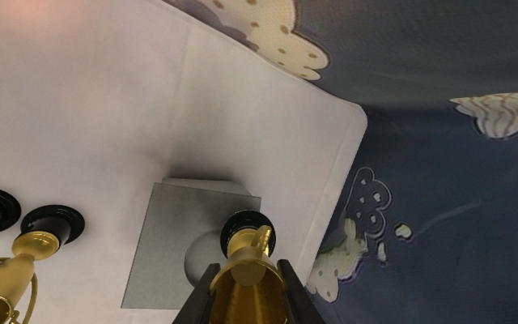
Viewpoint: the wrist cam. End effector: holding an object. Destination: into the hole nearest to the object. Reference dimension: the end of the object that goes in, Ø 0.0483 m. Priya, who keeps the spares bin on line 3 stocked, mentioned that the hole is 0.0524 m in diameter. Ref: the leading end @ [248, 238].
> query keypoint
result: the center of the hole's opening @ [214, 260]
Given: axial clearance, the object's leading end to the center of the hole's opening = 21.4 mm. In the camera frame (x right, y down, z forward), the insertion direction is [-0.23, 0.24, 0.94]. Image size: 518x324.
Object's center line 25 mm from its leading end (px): [248, 247]
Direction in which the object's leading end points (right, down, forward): [-0.06, 0.14, 0.99]
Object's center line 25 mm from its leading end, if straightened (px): [254, 243]
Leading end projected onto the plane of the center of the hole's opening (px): [244, 235]
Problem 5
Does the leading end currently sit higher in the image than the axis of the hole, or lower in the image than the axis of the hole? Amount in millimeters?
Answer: 21 mm higher
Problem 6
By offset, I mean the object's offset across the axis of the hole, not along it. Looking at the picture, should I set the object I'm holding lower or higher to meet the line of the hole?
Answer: lower
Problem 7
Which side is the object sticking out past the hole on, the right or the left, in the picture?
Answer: right
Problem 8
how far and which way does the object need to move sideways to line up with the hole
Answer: 27 mm left
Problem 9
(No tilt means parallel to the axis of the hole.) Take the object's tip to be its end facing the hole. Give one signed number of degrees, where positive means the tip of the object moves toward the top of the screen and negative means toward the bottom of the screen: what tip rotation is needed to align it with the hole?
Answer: -6.2
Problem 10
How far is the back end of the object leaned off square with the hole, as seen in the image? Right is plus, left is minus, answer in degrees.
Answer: -10.0°
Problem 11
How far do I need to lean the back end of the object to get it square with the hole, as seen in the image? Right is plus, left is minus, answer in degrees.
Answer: 10.0°
